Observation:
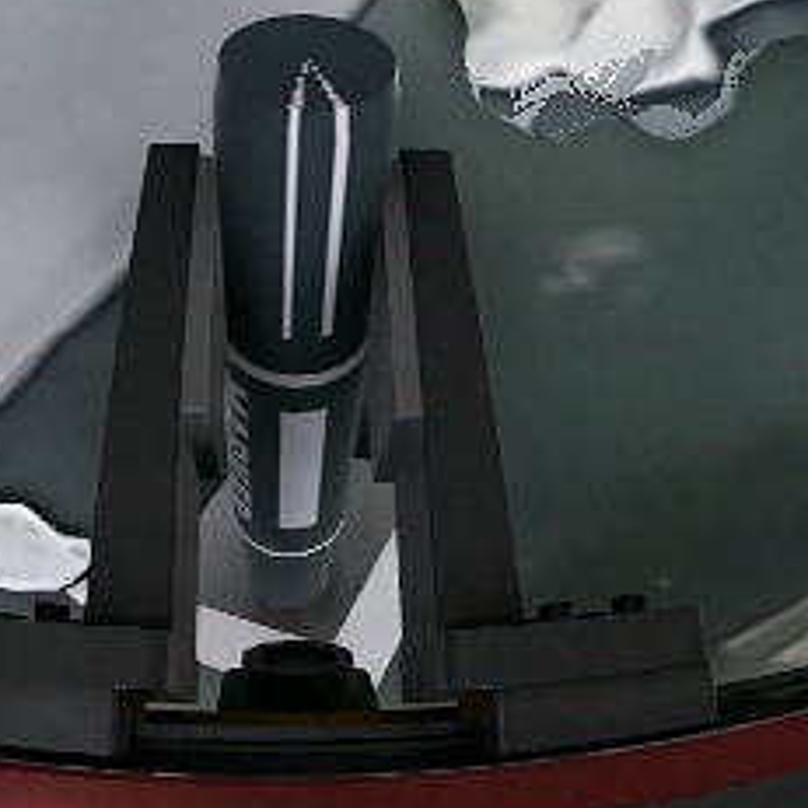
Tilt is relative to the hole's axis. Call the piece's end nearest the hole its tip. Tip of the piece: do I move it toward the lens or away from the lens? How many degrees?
Toward the lens, 19°

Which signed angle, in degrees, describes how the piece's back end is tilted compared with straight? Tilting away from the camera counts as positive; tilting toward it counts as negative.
-19°

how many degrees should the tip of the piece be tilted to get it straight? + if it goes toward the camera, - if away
+19°

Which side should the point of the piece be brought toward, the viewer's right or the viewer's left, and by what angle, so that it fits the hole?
The viewer's right, 10°

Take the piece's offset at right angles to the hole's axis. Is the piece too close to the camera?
Yes.

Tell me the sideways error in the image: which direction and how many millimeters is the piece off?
Left, 2 mm
